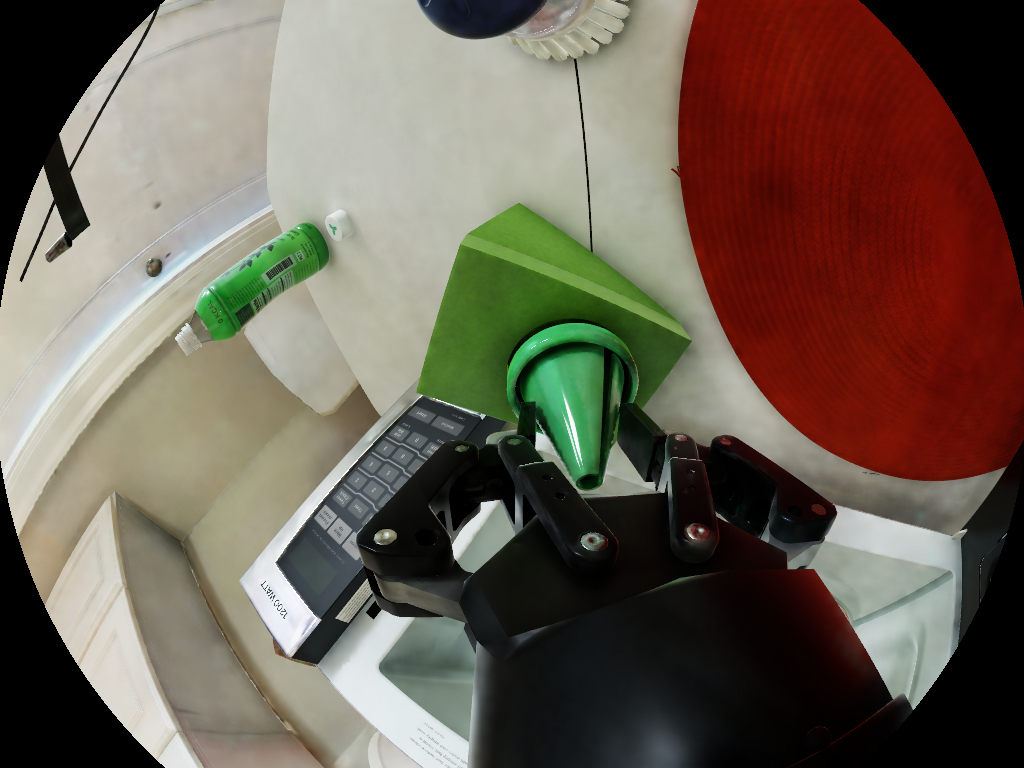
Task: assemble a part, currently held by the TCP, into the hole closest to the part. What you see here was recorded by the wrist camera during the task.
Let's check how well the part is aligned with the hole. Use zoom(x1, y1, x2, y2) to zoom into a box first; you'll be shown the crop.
zoom(380, 260, 680, 560)
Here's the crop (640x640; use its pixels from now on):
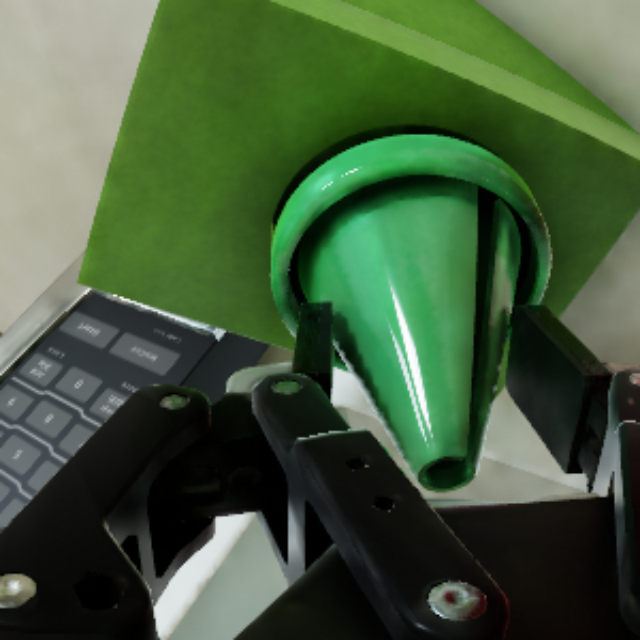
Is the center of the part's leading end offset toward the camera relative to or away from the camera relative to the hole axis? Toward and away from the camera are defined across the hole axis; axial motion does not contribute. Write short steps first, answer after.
Leading end at (409, 256), hole at (403, 243)
Gap along the axis ≈ 10.6 mm
Pushed straight in, it lands at (405, 233)
Its miss has a component of 9.7 px toward the camera
Scale that way ≈ 3.05 px/mm
Offset = 9.7 / 3.05 = 3.2 mm
Answer: Toward
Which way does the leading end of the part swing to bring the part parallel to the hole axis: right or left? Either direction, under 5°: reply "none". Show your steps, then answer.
Leading end at (409, 256)
50 mm back along its center line: (435, 401)
If it were straight, that would be at (430, 403)
The difference has a component of 5.0 px right
At about 4.88 px/mm, that's 5.0 / 4.88 = 1.0 mm
Its tail end leans asin(1.0 / 50) = 1° that way, so its leading end points left
Answer: none
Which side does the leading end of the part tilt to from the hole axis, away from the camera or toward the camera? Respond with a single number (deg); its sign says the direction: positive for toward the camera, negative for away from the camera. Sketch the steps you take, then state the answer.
Leading end at (409, 256)
50 mm back along its center line: (435, 401)
If it were straight, that would be at (430, 403)
The difference has a component of 1.6 px toward the camera
At about 3.25 px/mm, that's 1.6 / 3.25 = 0.5 mm
Its tail end leans asin(0.5 / 50) = 1° that way, so its leading end points away from the camera
Answer: -1
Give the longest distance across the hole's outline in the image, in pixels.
262
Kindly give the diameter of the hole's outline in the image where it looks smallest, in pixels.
213
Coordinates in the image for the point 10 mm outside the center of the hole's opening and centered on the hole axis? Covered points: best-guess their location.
(406, 266)
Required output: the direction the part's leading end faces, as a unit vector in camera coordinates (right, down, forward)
[0.02, -0.59, 0.80]
